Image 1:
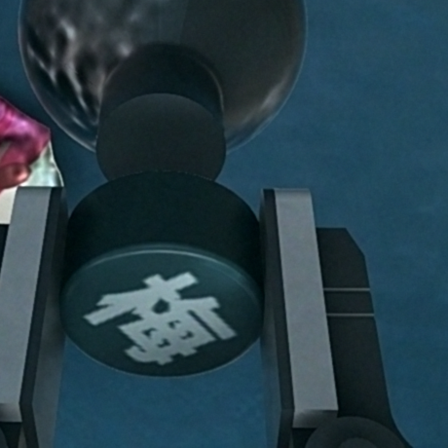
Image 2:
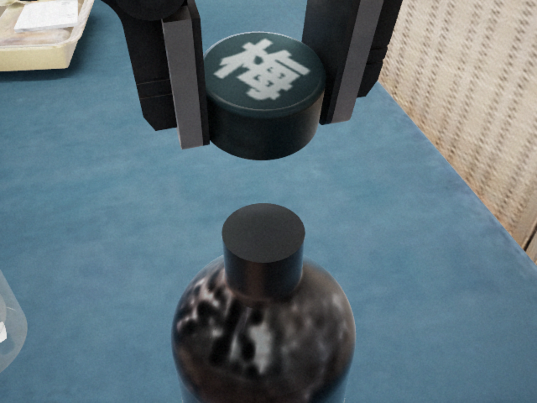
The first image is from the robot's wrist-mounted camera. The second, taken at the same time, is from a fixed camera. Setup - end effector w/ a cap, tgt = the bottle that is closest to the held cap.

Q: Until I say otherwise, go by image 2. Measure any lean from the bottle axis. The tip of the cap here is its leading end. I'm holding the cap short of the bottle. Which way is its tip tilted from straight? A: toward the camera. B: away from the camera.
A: B
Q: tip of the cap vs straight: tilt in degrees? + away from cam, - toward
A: +11°
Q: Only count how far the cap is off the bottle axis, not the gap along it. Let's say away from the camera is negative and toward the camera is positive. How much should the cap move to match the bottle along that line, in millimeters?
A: +6.0 mm
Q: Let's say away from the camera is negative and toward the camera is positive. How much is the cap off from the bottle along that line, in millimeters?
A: -6.0 mm
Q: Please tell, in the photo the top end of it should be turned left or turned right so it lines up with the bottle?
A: left
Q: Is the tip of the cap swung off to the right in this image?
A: No.
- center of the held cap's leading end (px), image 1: [163, 239]
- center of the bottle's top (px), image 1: [161, 150]
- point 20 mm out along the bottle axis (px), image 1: [160, 214]
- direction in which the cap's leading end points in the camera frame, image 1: [0.04, -0.63, 0.78]
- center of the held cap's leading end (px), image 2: [259, 116]
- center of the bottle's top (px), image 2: [263, 231]
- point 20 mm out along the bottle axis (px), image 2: [263, 177]
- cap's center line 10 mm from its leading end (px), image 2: [260, 85]
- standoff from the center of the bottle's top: 35.0 mm
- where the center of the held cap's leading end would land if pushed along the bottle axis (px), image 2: [260, 216]
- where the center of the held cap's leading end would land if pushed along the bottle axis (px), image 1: [164, 122]
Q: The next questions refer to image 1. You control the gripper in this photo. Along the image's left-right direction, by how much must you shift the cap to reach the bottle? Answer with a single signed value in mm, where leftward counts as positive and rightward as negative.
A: +0.6 mm
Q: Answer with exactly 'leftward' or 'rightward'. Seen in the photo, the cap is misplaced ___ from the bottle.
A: rightward
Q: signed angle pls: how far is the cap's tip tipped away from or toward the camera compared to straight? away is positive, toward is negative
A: -12°
